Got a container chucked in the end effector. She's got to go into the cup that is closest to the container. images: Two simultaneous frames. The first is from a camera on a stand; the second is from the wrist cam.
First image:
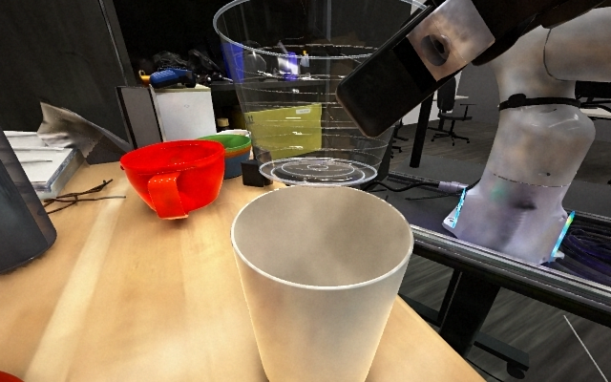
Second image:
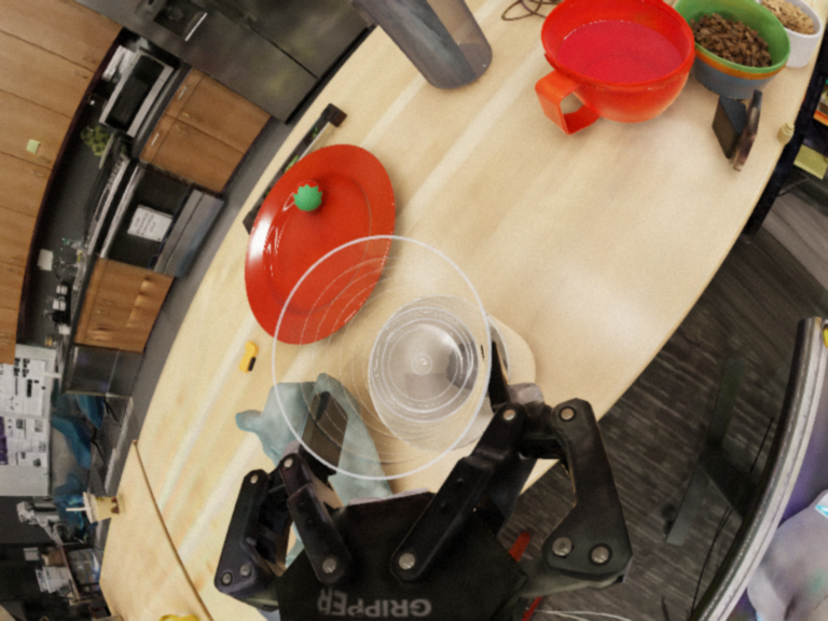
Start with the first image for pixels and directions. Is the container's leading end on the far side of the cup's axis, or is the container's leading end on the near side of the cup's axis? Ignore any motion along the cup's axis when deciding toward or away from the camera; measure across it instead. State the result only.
far side
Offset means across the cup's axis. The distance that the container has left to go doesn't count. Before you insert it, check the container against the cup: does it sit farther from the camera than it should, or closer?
Farther
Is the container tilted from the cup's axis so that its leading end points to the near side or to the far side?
near side
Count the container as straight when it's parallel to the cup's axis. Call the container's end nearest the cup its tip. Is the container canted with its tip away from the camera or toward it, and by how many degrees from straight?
Tip toward the camera, 9°
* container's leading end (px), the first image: [317, 173]
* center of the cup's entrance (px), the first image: [320, 220]
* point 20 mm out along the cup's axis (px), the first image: [321, 188]
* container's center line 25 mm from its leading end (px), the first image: [319, 126]
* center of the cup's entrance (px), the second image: [432, 372]
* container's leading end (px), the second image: [424, 365]
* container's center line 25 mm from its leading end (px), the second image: [406, 361]
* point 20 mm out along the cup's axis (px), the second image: [416, 372]
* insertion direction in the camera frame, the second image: [0.50, 0.15, 0.86]
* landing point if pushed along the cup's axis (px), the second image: [443, 365]
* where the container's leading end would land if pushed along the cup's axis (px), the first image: [316, 212]
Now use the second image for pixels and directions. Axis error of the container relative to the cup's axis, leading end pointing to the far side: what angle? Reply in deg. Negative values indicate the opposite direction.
8
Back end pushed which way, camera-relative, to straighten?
Away from the camera.
